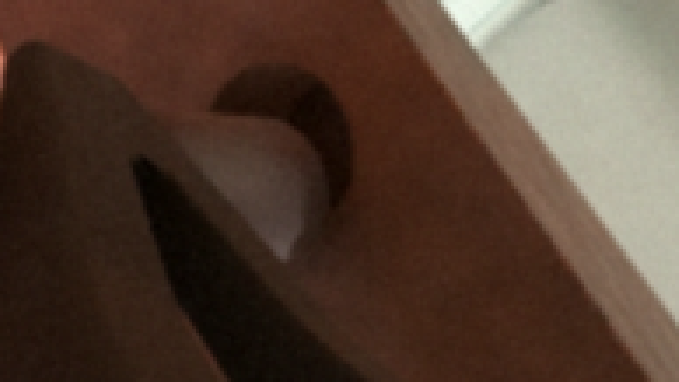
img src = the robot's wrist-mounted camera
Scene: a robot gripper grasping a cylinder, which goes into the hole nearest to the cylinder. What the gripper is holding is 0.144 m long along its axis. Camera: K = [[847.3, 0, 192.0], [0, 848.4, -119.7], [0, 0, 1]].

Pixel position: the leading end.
(262, 188)
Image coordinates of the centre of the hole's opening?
(275, 147)
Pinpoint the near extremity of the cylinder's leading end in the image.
(327, 182)
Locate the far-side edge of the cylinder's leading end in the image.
(200, 194)
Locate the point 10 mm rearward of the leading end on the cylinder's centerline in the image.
(237, 191)
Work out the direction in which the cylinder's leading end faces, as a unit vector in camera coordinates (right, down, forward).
[0.44, 0.27, 0.85]
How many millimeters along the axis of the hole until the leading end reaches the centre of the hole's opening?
4.1 mm
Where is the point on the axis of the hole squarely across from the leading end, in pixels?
(265, 147)
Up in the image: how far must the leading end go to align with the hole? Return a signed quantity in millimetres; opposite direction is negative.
6.4
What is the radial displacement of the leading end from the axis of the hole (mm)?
6.5 mm
